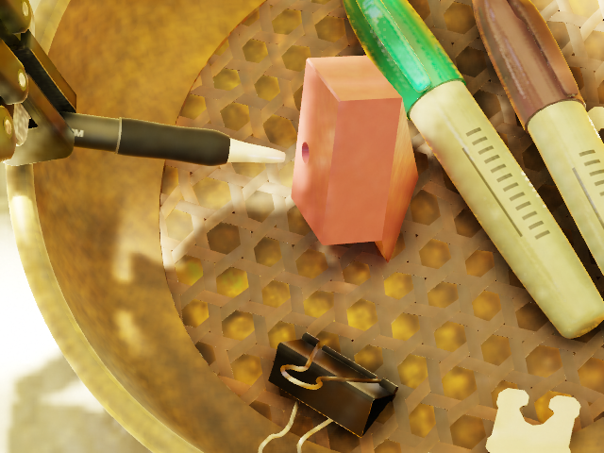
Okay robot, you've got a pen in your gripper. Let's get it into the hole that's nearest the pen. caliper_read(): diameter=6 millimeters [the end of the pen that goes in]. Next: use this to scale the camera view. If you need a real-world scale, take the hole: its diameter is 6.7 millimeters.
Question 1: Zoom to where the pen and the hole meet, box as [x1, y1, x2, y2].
[160, 80, 320, 240]
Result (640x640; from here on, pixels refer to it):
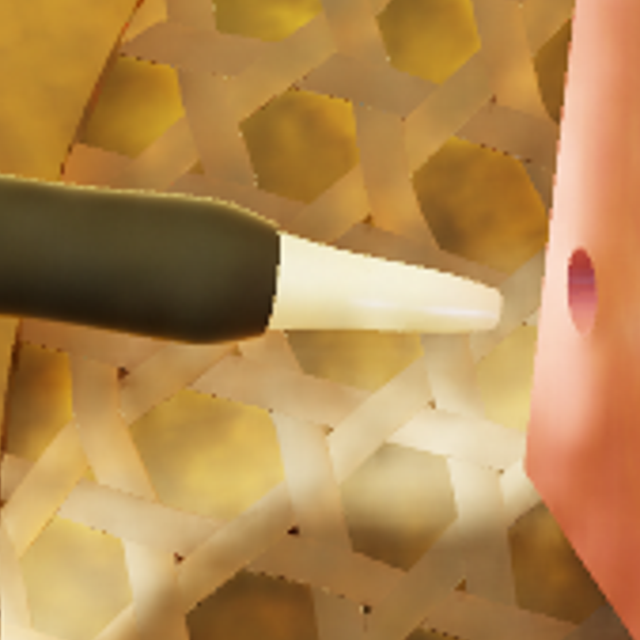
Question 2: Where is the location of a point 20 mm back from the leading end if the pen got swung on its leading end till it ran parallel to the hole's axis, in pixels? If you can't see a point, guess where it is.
(238, 326)
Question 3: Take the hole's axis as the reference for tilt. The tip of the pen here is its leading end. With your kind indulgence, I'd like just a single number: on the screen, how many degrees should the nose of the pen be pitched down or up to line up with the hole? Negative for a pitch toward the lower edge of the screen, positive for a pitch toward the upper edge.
+11°
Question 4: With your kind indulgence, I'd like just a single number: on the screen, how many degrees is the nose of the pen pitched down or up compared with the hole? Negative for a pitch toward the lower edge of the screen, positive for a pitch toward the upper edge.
-11°
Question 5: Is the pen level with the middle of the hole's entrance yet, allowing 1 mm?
no
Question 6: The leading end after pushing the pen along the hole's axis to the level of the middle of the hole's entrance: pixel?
(590, 304)
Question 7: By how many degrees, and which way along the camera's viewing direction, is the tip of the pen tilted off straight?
6° toward the camera
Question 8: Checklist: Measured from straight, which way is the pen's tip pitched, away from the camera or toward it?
The tip is pitched 6° toward the camera.
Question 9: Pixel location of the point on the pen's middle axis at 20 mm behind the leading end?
(232, 275)
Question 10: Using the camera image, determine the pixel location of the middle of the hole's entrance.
(581, 291)
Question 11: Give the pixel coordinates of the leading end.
(497, 310)
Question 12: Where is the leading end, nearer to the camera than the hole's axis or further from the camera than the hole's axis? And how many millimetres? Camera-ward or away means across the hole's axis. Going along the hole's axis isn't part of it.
2 mm nearer
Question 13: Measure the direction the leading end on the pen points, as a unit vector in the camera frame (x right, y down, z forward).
[0.97, 0.12, 0.22]
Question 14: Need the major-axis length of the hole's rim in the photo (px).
90
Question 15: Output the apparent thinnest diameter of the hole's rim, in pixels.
30
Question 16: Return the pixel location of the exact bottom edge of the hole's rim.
(584, 336)
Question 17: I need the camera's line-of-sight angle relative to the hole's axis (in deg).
71
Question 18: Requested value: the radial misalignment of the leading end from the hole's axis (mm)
2
